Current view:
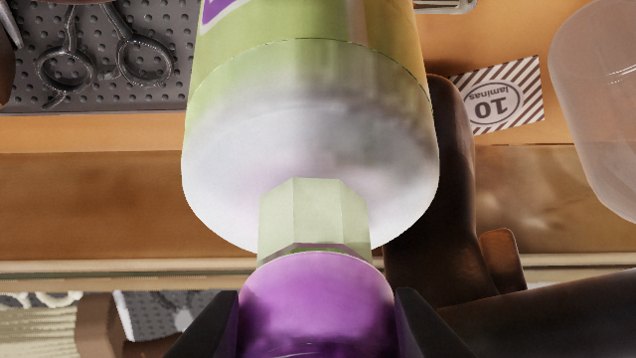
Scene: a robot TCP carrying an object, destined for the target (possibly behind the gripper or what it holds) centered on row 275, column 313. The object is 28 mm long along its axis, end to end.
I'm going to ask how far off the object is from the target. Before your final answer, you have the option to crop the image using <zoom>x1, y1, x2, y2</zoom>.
<zoom>210, 138, 430, 358</zoom>
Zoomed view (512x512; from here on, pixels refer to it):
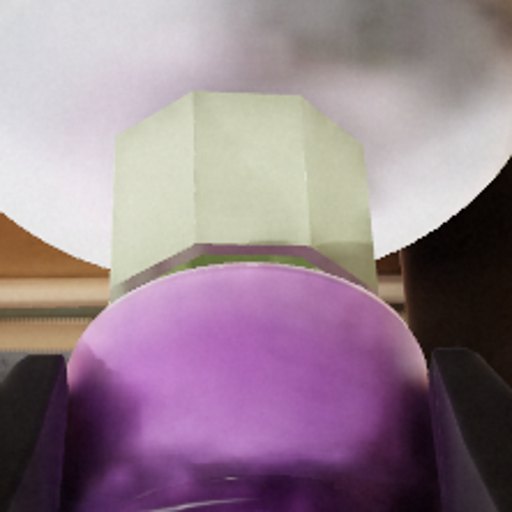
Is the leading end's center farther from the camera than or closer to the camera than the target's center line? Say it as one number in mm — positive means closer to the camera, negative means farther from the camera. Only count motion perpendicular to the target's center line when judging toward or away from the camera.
1.6
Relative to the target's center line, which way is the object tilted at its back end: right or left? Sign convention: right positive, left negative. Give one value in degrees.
0
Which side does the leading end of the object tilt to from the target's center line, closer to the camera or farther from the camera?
Farther
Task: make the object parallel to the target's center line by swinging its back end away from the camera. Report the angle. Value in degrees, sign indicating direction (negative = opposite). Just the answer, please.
7
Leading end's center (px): [245, 376]
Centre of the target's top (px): [240, 320]
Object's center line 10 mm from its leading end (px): [249, 488]
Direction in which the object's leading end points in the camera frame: [-0.03, -0.68, 0.74]
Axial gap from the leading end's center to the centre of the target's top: 6.0 mm
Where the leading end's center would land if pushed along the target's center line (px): [243, 310]
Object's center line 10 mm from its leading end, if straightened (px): [249, 497]
